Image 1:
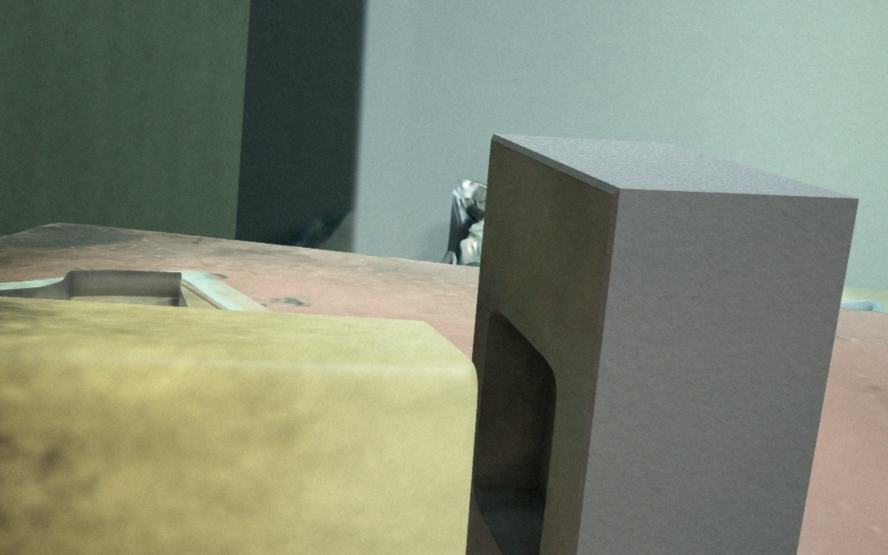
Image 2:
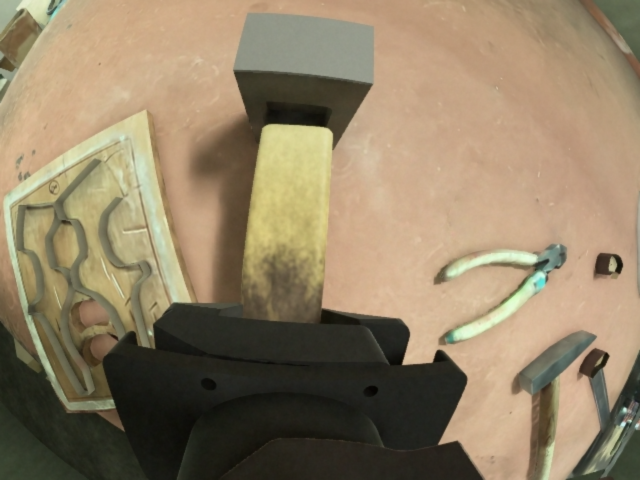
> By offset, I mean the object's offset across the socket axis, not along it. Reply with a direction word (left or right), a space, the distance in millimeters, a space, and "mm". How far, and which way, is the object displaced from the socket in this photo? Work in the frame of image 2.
right 3.4 mm

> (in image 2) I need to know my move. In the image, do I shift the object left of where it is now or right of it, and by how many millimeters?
Left of it, 3.4 mm

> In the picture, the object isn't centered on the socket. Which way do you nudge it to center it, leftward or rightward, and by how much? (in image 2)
Leftward, 3.4 mm

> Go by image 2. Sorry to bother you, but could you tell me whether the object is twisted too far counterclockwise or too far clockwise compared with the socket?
Counterclockwise
